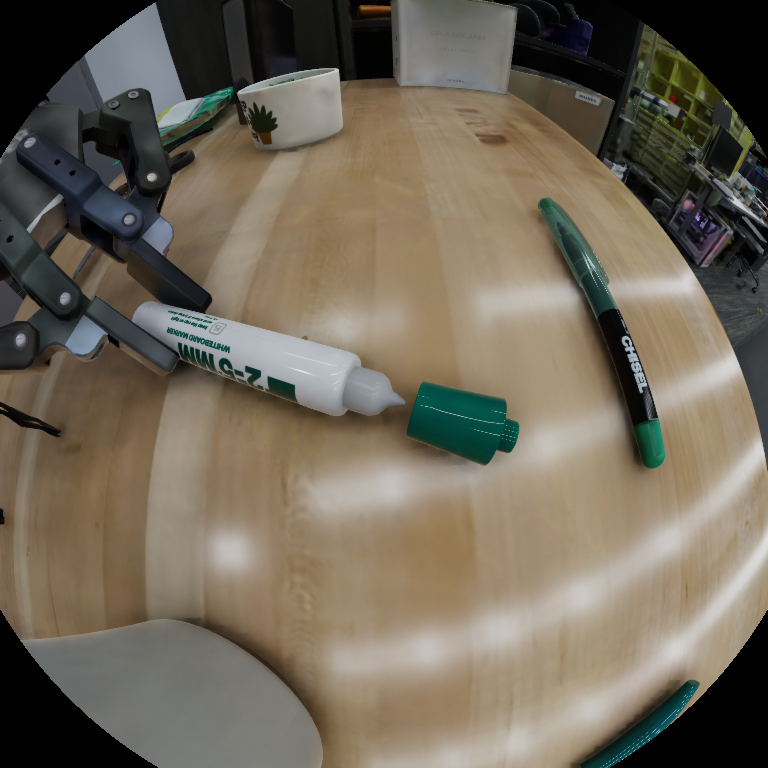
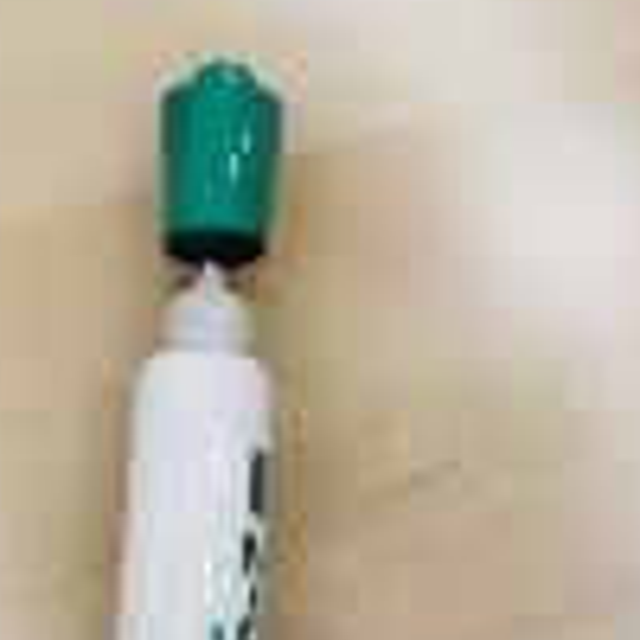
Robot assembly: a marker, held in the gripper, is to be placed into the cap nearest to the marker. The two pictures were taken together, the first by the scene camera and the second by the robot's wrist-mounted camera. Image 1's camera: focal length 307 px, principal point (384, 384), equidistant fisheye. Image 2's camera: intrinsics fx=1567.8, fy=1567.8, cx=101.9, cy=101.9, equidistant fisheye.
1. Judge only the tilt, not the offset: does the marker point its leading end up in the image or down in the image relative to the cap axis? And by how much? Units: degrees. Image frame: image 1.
0°
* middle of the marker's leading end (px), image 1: (405, 403)
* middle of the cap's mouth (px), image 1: (414, 408)
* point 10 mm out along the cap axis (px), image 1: (378, 397)
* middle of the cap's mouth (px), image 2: (214, 248)
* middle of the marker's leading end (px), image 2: (211, 263)
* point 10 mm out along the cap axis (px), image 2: (210, 317)
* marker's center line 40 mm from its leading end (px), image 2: (194, 554)
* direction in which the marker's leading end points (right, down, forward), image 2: [0.08, -0.88, 0.47]
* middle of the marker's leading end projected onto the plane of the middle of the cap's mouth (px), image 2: (212, 245)
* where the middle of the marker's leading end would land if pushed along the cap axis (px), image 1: (415, 406)
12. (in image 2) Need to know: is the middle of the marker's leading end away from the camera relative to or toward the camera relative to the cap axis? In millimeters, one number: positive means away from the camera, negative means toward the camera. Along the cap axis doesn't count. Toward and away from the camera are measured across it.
-1
